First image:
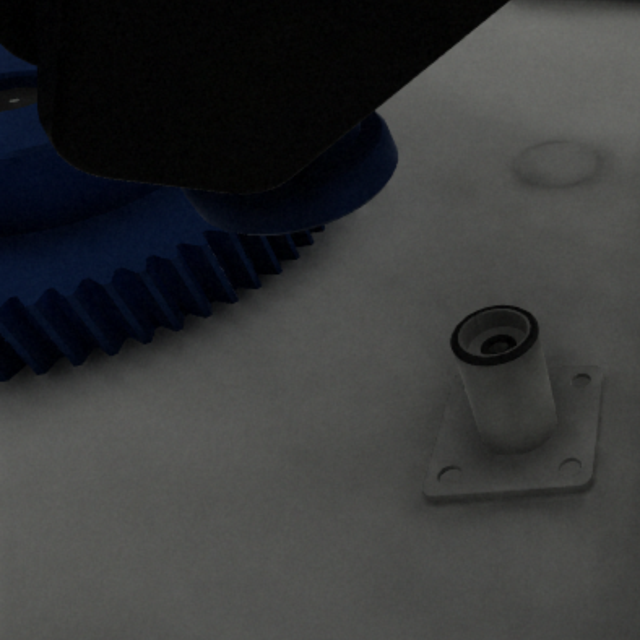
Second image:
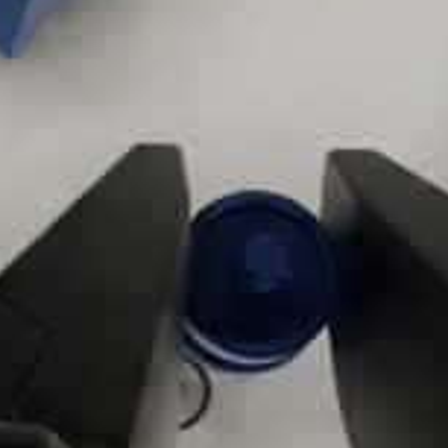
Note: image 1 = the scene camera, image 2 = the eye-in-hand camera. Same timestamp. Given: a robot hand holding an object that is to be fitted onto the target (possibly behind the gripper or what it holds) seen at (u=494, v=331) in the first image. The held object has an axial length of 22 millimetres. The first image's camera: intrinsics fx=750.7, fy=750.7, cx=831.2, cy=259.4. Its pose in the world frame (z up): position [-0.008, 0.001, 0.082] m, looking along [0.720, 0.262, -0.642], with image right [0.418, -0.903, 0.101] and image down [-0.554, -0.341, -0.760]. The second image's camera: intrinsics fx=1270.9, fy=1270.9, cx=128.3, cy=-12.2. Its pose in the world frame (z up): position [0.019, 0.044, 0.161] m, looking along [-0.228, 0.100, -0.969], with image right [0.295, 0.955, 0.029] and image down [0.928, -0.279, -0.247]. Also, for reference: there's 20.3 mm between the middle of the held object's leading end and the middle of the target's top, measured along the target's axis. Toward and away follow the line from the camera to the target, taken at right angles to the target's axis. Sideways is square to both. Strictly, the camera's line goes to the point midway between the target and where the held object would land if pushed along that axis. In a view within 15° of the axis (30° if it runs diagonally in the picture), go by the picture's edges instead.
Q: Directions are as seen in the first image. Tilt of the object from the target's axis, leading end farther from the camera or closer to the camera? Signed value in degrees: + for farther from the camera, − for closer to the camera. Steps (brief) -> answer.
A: If it were straight, the object would be seen about 59° from end-on
It's seen about 58° from end-on
Its tail end leans 59 - 58 = 1° closer to the camera, so its leading end points farther from the camera
=> 1
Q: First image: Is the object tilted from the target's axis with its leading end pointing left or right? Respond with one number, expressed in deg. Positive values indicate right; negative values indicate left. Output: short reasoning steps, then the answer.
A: Leading end at (303, 178)
10 mm back along its center line: (239, 68)
If it were straight, that would be at (255, 63)
The difference has a component of 16.0 px left
At about 16.94 px/mm, that's 16.0 / 16.94 = 0.9 mm
Its tail end leans asin(0.9 / 10) = 5° that way, so its leading end points right
=> 5
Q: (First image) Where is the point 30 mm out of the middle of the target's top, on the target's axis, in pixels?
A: (421, 58)
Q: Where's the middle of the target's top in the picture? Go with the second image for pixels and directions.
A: (170, 390)
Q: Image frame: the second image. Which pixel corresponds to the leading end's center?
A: (239, 294)
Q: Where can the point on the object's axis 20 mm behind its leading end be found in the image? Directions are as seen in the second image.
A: (265, 263)
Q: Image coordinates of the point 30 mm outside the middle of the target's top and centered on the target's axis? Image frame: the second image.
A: (193, 412)
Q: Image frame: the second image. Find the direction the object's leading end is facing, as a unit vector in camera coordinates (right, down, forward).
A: [-0.02, 0.34, 0.94]
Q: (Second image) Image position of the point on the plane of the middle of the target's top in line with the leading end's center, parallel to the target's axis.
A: (217, 297)
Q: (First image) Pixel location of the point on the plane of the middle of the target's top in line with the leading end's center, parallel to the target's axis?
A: (376, 350)
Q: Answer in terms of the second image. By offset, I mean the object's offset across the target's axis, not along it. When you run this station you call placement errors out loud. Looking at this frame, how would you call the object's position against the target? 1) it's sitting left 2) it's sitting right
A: 2
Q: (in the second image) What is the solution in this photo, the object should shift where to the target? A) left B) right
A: A
